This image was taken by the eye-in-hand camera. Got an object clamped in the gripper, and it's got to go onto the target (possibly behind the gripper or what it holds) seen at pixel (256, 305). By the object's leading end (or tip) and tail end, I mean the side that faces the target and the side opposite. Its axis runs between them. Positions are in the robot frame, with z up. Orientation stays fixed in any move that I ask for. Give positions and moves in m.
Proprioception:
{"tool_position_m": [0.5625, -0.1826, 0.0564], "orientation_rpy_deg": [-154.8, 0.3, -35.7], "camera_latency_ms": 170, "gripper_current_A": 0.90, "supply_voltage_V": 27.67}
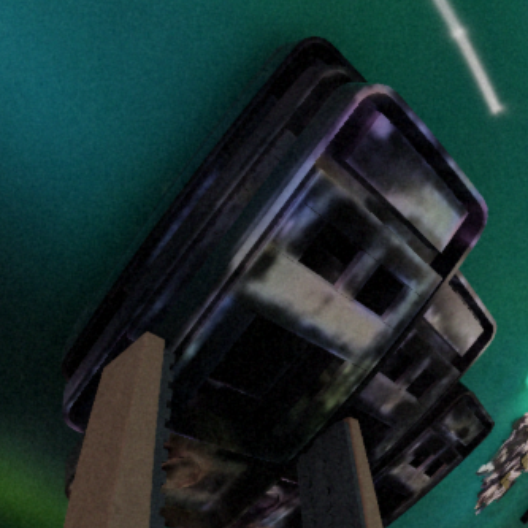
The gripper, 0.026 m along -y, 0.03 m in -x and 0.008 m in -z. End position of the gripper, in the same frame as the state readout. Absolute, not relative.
[0.5325, -0.2086, 0.0484]
